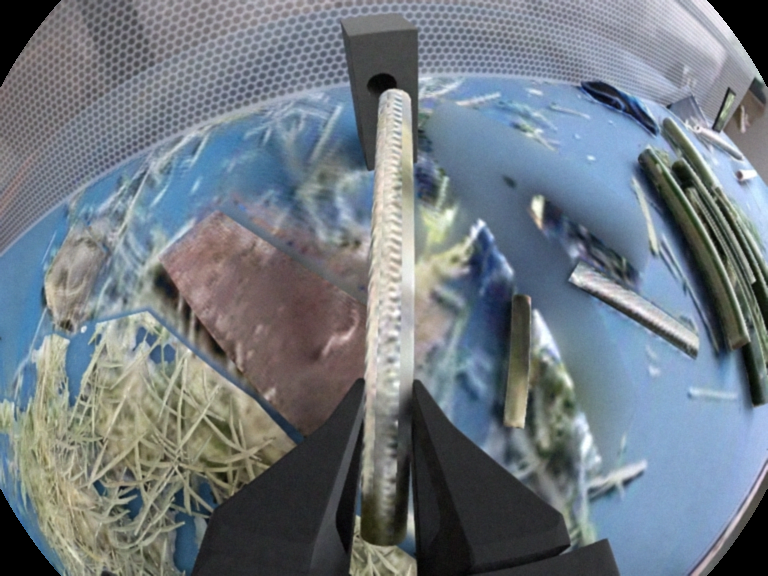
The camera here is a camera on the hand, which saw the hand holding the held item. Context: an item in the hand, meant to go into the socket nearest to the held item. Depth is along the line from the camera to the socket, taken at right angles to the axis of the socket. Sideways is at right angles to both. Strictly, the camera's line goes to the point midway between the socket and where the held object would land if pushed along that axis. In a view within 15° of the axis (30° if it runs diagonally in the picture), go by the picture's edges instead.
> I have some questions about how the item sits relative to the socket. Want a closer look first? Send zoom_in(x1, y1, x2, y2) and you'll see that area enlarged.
zoom_in(330, 40, 480, 190)
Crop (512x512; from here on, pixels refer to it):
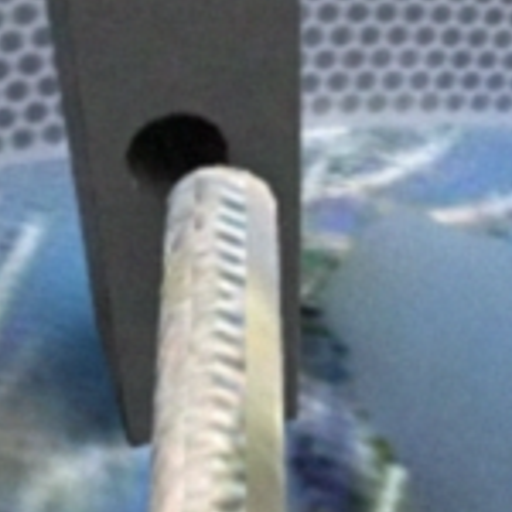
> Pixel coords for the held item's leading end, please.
(222, 207)
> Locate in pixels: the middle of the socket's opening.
(177, 158)
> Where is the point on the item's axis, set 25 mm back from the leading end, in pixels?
(220, 305)
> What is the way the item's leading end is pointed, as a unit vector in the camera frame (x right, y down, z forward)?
[0.03, -0.96, 0.28]
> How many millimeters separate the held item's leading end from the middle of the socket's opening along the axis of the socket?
23 mm
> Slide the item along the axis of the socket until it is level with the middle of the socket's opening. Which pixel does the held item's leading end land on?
(193, 153)
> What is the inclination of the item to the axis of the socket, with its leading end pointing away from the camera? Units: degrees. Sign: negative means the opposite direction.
-5
